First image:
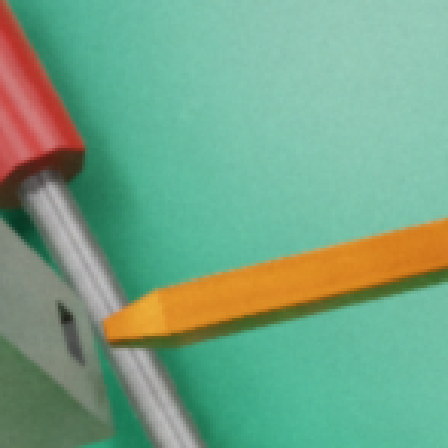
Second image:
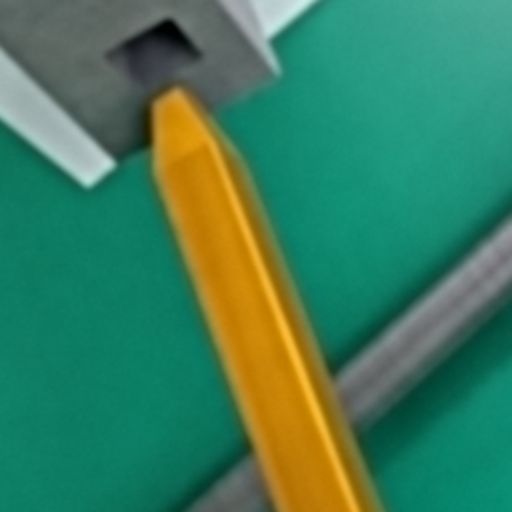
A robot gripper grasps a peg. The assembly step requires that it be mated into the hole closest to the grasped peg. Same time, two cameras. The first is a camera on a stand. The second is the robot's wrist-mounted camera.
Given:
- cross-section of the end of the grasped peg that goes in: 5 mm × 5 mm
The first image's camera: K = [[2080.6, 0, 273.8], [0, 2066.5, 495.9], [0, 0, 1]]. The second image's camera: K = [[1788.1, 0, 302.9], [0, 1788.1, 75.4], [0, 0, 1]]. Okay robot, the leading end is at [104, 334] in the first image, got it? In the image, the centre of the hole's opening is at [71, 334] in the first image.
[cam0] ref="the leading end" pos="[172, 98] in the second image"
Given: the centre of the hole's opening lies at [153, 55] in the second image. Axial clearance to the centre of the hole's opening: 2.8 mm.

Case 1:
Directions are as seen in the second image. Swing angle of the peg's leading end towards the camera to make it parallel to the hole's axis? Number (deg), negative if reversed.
-8
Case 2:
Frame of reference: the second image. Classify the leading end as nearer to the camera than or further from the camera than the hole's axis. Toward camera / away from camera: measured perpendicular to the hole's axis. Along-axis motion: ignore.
Further
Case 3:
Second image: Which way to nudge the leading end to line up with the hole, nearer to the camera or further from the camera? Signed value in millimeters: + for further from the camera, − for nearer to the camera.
-2.0
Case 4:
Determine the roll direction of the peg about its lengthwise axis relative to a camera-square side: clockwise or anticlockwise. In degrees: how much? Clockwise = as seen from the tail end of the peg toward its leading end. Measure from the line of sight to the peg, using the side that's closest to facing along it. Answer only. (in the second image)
19° anticlockwise
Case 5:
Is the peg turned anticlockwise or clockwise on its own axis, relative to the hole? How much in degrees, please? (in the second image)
5° anticlockwise
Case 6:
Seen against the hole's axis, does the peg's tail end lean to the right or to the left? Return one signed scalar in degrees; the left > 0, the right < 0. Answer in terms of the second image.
-2
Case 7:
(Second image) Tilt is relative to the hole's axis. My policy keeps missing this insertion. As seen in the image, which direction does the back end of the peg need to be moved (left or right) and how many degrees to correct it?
Left, 2 degrees
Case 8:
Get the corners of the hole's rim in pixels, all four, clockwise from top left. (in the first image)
[55, 297], [74, 316], [86, 369], [68, 352]
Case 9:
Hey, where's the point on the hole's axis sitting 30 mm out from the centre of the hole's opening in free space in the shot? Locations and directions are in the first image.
[369, 239]
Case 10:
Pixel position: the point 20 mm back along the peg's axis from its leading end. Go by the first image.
[305, 284]
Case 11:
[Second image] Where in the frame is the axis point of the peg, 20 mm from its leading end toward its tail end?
[265, 340]
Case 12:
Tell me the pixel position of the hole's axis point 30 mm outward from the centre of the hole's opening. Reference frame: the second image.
[274, 405]
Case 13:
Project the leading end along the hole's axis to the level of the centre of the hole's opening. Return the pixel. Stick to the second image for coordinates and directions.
[162, 71]
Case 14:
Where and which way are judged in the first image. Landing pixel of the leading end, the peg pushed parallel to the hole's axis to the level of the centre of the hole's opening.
[78, 342]
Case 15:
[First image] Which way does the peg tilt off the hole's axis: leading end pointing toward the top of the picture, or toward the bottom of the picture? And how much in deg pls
4° up
